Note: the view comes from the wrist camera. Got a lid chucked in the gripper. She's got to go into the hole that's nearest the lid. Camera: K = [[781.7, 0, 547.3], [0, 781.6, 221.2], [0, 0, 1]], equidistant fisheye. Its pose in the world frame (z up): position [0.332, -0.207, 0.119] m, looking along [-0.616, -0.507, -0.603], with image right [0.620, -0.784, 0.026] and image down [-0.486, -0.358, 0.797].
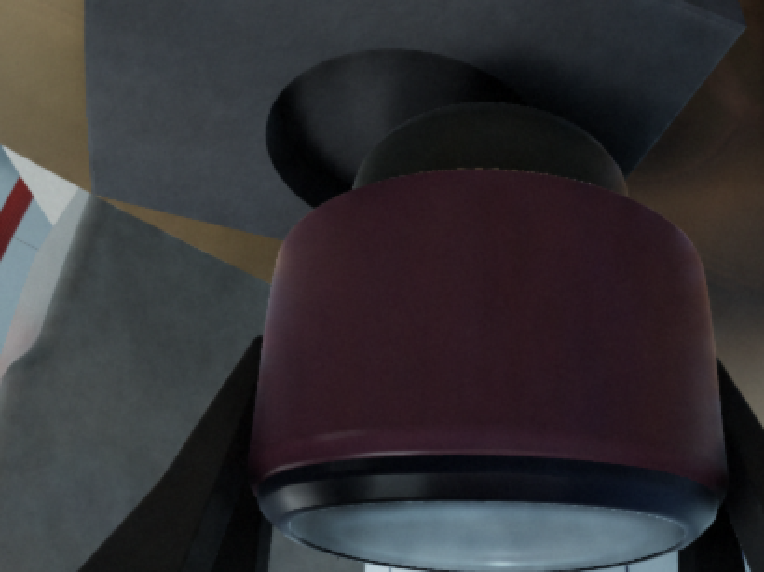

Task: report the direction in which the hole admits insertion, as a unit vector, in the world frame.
[0.00, 0.00, -1.00]

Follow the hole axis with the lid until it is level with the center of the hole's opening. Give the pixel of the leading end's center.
[491, 176]

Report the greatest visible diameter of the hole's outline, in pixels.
281 px

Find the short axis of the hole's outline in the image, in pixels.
187 px

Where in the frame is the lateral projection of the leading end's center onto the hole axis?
[403, 163]

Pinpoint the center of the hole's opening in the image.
[404, 155]

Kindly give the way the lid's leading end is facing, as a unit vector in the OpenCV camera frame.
[-0.02, -0.82, 0.57]

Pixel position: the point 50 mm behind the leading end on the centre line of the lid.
[486, 450]

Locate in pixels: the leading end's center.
[491, 184]

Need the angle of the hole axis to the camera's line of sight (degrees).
49 degrees

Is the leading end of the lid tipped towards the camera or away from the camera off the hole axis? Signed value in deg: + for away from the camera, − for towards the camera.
-2

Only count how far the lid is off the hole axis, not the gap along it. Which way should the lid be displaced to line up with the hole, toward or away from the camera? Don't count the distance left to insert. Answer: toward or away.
toward

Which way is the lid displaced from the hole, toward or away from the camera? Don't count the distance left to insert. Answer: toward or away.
away

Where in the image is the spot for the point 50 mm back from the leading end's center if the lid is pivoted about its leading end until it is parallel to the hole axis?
[486, 445]

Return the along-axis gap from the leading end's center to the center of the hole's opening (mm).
1.8 mm

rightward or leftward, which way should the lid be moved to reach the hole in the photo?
leftward

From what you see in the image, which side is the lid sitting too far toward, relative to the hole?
The right

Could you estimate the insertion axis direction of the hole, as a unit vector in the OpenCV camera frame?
[-0.03, -0.80, 0.60]

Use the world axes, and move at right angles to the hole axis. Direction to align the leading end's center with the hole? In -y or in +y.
+y

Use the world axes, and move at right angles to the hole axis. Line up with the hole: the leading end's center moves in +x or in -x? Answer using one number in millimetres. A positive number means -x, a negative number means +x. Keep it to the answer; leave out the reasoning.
4.4

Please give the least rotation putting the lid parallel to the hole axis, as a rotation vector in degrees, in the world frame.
[-1, 2, 0]

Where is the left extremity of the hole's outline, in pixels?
[266, 147]
